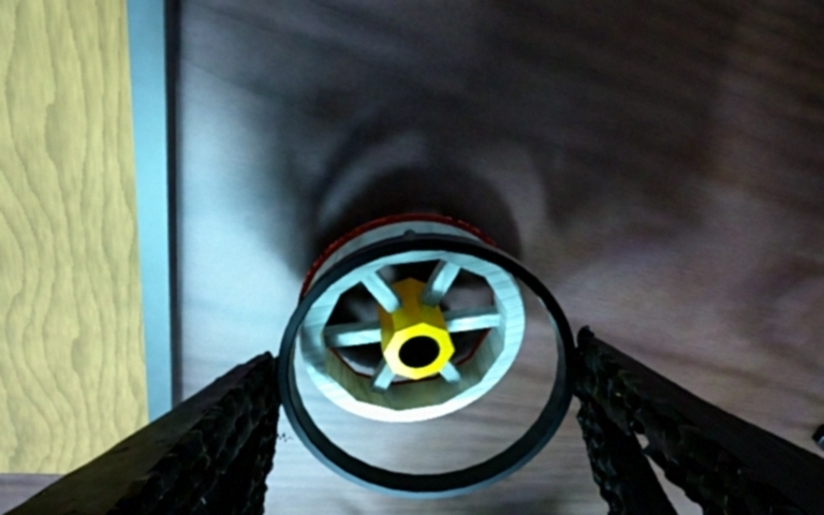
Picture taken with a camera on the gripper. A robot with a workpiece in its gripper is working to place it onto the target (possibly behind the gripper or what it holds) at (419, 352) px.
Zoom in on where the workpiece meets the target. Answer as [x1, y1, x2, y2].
[210, 25, 700, 515]
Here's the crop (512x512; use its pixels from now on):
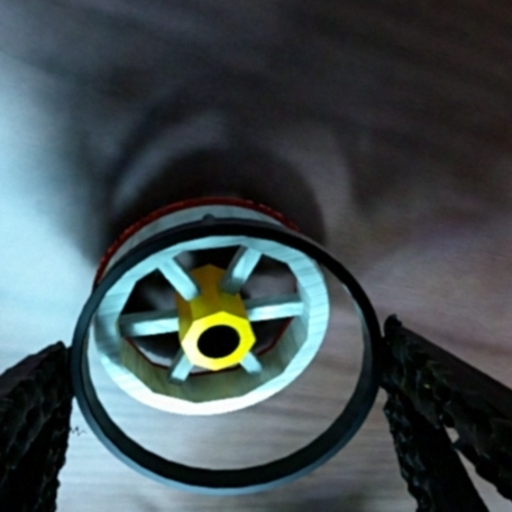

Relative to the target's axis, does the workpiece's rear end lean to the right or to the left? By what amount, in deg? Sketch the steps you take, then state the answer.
Leading end at (226, 360)
10 mm back along its center line: (228, 386)
If it were straight, that would be at (234, 392)
The difference has a component of 4.2 px to the left
At about 4.52 px/mm, that's 4.2 / 4.52 = 0.9 mm
Its rear end leans asin(0.9 / 10) = 5° that way, so its leading end points to the right
Answer: Left, 5°

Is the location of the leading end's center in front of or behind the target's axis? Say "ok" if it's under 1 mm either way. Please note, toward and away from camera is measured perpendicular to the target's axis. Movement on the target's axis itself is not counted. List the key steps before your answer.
Leading end at (226, 360), target at (219, 342)
Gap along the axis ≈ 9.2 mm
Pushed straight on, it lands at (220, 335)
Its miss has a component of 6.2 px toward the viewer
Scale that way ≈ 2.9 px/mm
Offset = 6.2 / 2.9 = 2.1 mm
Answer: In front

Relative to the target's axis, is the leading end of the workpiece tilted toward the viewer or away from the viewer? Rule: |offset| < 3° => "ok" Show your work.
If it were straight, the workpiece would be seen about 44° from end-on
It's seen about 33° from end-on
Its rear end leans 44 - 33 = 11° toward the viewer, so its leading end points away from the viewer
Answer: Away
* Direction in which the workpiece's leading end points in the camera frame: [-0.02, -0.30, 0.95]
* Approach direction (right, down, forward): [-0.15, -0.45, 0.88]
